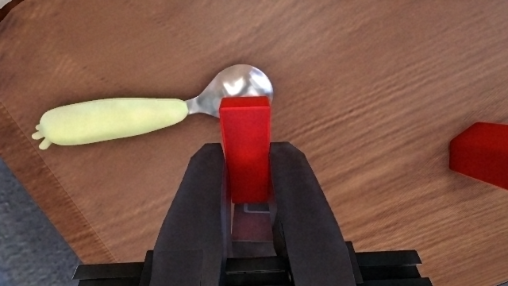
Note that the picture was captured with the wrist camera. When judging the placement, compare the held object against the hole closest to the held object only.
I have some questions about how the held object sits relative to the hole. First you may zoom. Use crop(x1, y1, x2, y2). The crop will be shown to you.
crop(160, 60, 350, 250)
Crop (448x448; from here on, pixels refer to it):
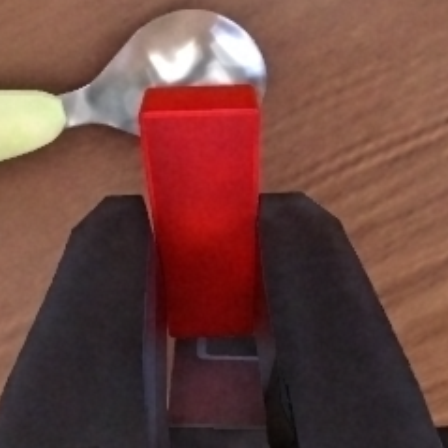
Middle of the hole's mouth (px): [252, 335]
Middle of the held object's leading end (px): [211, 321]
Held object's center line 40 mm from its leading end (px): [202, 150]
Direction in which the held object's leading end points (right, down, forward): [0.02, 0.80, 0.60]
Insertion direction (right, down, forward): [-0.06, 0.87, 0.49]
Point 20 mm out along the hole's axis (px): [261, 257]
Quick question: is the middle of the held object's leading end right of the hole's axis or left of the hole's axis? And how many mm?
Left, 8.5 mm
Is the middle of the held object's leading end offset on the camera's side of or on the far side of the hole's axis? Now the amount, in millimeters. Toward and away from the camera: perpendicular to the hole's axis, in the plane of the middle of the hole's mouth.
Camera's side, 0.8 mm
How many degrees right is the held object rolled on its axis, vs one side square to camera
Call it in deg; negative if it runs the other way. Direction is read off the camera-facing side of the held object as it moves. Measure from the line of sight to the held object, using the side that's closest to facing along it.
-2
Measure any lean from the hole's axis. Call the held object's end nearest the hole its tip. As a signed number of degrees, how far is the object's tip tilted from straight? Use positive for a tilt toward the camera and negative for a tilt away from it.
-8°
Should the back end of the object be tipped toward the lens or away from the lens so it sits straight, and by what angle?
Away from the lens, 8°
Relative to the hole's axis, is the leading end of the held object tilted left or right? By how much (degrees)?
Right, 4 deg
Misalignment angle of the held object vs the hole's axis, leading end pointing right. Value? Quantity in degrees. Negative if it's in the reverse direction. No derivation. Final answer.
4
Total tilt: 9 deg
